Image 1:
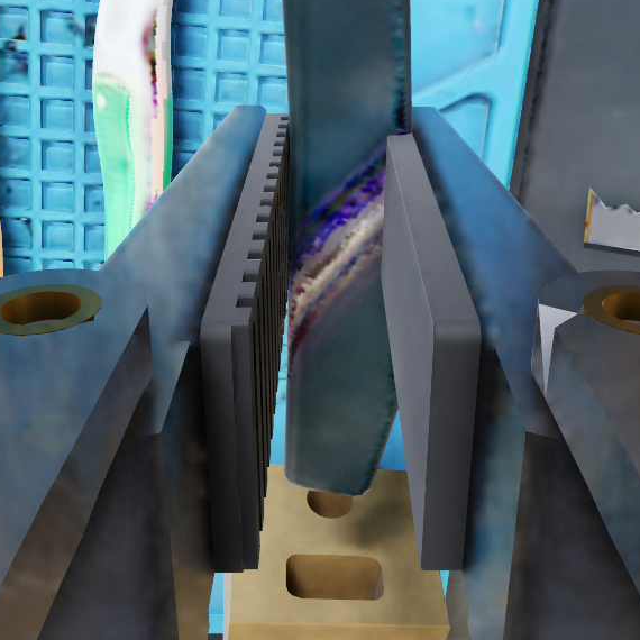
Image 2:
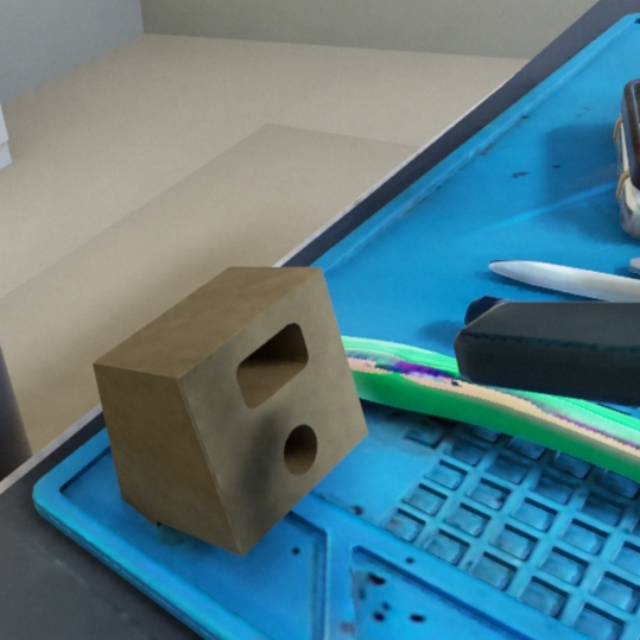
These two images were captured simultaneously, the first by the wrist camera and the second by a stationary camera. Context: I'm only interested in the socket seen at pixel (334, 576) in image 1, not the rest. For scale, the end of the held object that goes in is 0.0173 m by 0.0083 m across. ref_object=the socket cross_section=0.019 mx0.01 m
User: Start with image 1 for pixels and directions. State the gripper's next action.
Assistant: Swing the held object's rear end 7.7° right, pivoting on its leading end. Twist it 5.4° counterclockwise, as seen from its rear end. Move the held object 2.9 mm right and 6.0 mm away from the camera. Then guide it straight in.
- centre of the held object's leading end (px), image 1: [337, 482]
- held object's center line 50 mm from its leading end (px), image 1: [337, 224]
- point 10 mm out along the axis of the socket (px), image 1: [341, 544]
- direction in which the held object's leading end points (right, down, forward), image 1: [-0.01, 0.82, 0.58]
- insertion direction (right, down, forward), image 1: [-0.14, 0.80, 0.58]
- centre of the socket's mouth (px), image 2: [273, 365]
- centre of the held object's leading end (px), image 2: [464, 346]
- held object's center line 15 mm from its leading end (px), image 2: [586, 350]
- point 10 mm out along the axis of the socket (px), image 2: [320, 371]
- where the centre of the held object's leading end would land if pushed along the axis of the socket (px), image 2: [280, 329]
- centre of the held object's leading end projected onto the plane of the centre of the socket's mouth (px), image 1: [314, 599]
